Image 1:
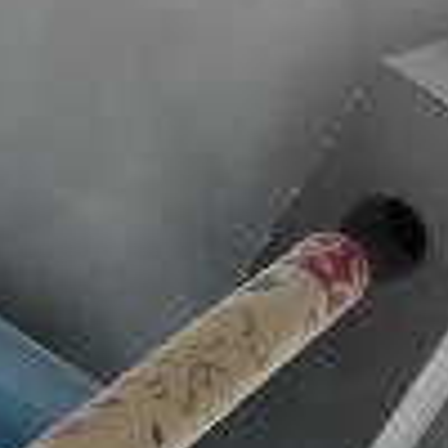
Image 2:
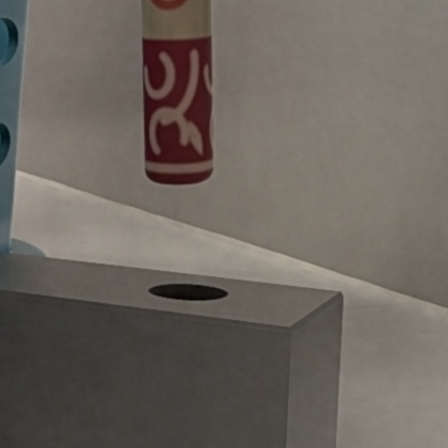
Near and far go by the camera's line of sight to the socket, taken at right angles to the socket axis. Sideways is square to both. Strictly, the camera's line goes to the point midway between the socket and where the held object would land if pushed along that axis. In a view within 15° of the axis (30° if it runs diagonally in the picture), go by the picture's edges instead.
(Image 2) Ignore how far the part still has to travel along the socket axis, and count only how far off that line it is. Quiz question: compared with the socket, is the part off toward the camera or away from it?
Away from it

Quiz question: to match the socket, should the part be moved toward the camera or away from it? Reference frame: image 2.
Toward it

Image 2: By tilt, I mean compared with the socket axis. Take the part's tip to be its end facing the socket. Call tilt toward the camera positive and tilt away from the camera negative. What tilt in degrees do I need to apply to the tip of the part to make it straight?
+3°

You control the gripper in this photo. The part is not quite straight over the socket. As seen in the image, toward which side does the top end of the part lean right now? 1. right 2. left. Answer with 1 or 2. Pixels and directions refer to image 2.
2

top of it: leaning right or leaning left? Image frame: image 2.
left

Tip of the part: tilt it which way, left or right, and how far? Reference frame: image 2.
3° to the left

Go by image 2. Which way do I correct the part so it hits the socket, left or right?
right
